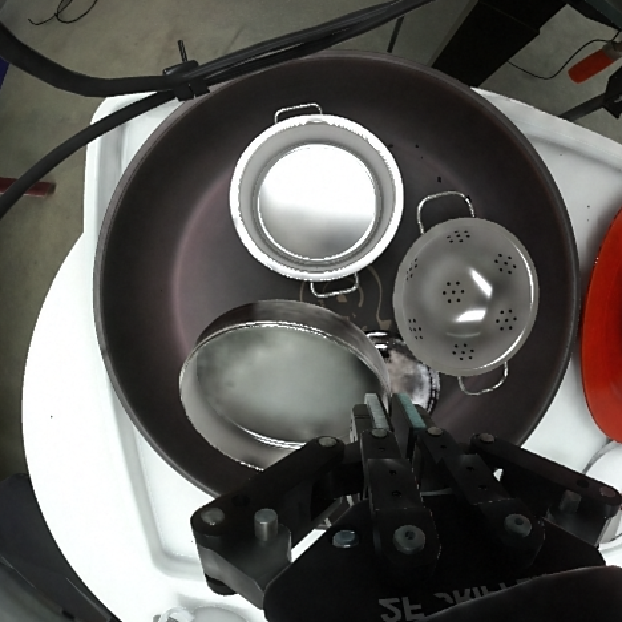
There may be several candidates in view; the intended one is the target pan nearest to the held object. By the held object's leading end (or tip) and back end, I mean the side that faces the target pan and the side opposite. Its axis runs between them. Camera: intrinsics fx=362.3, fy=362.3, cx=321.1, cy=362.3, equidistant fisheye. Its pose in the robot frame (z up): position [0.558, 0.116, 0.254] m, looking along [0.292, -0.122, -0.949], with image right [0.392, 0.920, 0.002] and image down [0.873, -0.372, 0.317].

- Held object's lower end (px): (288,383)
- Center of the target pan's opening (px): (346,316)
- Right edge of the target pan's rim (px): (572,327)
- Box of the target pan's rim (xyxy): [101, 56, 574, 524]
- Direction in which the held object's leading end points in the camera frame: [0.07, -0.62, 0.78]
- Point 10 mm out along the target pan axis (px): (348,319)
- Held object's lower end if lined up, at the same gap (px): (350,327)
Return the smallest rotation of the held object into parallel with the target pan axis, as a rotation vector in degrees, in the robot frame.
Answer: [-12, -17, 0]
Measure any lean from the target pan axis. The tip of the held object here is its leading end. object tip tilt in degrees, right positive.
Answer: 4
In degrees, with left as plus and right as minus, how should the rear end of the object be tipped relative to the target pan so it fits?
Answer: -4°
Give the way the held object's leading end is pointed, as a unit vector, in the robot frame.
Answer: [-0.29, 0.20, -0.94]
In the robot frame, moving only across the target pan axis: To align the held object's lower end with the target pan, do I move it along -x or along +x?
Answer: -x
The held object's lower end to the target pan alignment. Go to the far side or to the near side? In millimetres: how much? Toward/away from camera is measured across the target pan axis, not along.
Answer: 28.6 mm to the near side
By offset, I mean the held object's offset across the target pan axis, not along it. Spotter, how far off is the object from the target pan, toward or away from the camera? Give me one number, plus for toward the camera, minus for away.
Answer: -28.6 mm
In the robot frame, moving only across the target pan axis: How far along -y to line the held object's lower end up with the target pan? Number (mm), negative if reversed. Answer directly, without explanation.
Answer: -38.6
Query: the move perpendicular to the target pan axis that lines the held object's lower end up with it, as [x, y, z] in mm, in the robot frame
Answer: [-14.1, 38.6, 0.0]
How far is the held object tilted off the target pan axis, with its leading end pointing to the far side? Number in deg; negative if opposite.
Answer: -20
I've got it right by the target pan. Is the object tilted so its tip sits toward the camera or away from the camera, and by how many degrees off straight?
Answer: Tip toward the camera, 20°
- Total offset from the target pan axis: 41.1 mm
